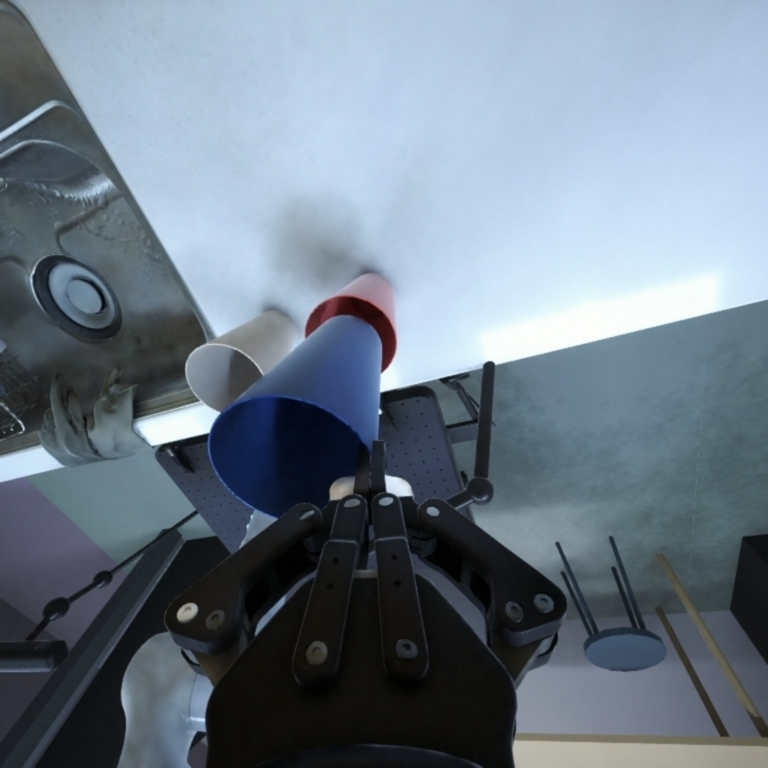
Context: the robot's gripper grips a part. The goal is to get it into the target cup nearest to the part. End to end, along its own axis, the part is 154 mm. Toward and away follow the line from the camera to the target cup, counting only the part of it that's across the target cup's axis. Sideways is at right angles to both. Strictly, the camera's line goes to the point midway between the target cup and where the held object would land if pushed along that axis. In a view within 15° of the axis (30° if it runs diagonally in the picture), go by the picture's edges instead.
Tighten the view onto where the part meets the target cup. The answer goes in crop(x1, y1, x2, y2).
crop(150, 110, 500, 460)
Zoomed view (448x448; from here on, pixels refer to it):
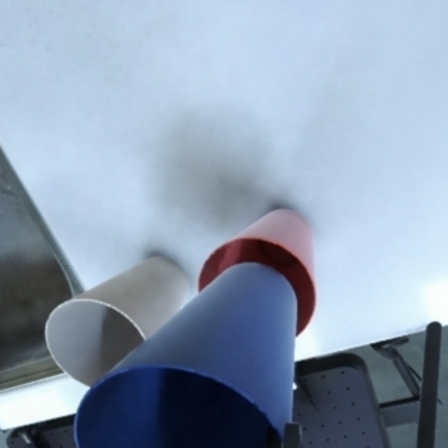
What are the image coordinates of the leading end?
(254, 302)
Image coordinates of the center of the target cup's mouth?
(256, 296)
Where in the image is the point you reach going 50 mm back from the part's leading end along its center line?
(238, 336)
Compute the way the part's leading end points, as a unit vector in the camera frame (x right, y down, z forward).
[0.12, -0.51, 0.85]
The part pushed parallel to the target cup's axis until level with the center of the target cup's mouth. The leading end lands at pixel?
(261, 288)
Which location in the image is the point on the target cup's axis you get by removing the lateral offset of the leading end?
(249, 311)
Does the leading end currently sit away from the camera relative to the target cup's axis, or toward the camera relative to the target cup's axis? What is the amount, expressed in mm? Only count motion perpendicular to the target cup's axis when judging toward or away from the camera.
toward, 8.2 mm
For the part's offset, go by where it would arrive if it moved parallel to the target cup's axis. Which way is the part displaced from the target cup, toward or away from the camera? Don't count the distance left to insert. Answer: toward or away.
toward
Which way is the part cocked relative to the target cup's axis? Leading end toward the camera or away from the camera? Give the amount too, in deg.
0°
